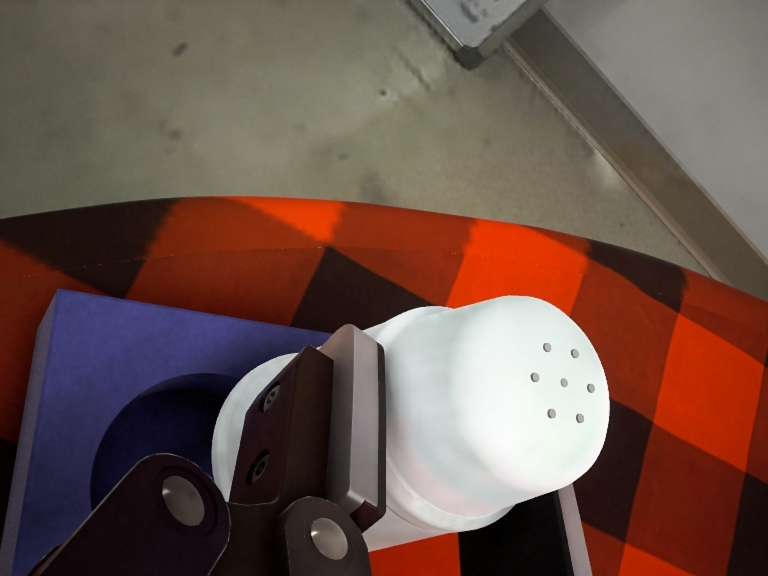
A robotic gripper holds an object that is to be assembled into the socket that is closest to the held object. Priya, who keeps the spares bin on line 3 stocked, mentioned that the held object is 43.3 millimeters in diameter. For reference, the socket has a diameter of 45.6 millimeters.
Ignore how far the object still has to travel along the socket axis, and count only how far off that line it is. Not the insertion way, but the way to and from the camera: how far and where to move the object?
19 mm closer to the camera
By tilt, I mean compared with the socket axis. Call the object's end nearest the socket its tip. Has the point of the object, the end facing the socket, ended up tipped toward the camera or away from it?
Toward the camera
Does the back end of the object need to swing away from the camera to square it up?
No
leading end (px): (308, 458)
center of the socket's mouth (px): (207, 483)
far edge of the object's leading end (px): (390, 435)
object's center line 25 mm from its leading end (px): (376, 438)
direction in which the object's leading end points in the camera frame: [-0.56, 0.29, 0.77]
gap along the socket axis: 8 mm
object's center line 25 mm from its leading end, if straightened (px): (359, 444)
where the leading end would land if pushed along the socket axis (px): (295, 462)
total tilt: 8°
